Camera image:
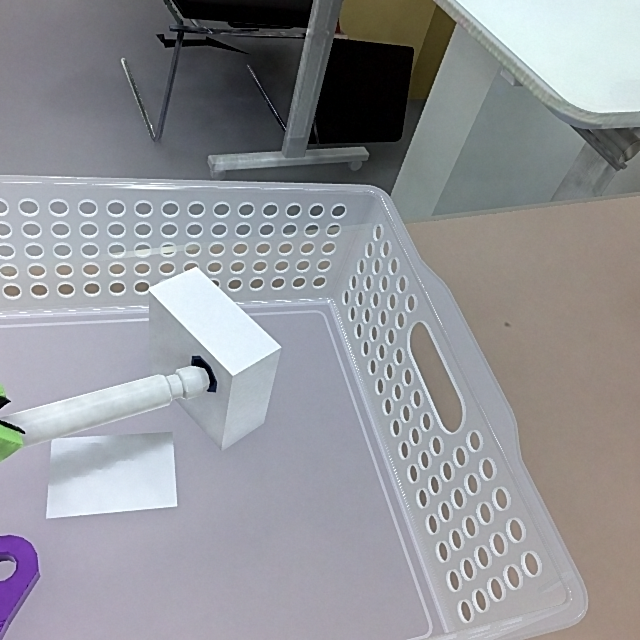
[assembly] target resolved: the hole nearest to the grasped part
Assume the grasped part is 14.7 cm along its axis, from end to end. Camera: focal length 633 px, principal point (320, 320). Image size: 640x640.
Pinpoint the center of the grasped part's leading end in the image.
(205, 377)
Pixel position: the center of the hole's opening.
(203, 374)
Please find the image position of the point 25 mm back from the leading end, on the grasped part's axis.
(146, 394)
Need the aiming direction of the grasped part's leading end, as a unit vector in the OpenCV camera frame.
[0.83, -0.21, 0.52]
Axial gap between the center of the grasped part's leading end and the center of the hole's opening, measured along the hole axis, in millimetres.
2 mm
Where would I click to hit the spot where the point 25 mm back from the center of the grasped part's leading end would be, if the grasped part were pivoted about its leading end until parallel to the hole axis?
(153, 408)
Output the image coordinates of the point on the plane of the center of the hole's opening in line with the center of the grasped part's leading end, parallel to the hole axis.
(209, 375)
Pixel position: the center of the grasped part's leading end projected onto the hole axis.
(200, 376)
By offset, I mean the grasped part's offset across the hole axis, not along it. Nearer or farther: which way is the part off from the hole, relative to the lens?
Nearer
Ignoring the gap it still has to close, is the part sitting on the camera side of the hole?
Yes
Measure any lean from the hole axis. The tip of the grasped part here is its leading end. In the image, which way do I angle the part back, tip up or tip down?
Tip up
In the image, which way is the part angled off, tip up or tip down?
Tip down
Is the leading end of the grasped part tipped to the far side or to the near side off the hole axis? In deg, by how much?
4° to the near side
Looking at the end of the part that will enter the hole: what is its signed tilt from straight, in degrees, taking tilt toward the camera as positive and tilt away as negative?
4°
